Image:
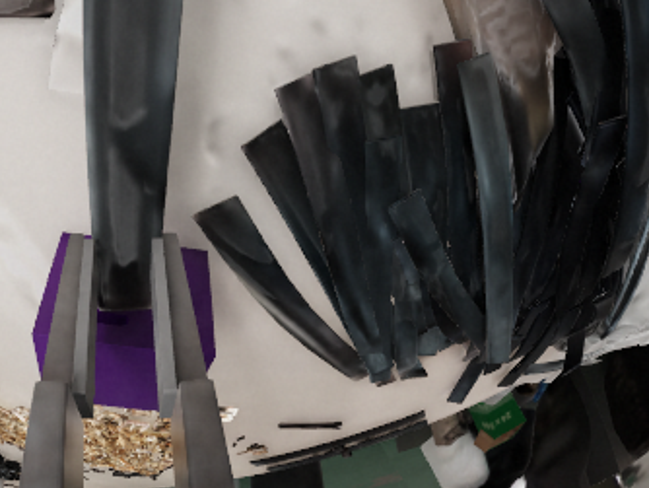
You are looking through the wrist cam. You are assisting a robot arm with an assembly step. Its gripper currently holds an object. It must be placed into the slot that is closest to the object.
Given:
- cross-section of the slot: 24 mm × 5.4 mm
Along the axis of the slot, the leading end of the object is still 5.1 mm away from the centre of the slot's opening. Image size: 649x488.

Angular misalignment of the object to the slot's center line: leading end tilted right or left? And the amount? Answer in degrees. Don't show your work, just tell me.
4.8° right
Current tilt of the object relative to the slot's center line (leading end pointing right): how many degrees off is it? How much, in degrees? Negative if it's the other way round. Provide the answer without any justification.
4.8
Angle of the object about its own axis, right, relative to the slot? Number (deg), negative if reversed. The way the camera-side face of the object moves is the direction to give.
7.2
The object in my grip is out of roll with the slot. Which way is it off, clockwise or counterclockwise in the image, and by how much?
Counterclockwise, by 7.2°.
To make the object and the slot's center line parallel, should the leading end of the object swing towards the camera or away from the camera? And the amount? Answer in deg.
1.2° towards
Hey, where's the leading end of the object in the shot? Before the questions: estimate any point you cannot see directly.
[126, 307]
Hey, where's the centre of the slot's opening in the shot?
[97, 317]
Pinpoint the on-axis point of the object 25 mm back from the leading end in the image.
[127, 260]
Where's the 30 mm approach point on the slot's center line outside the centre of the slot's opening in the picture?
[100, 261]
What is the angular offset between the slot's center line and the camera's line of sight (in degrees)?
36.0
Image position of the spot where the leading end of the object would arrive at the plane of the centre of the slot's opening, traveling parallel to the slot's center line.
[125, 315]
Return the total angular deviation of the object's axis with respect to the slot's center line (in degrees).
5.0
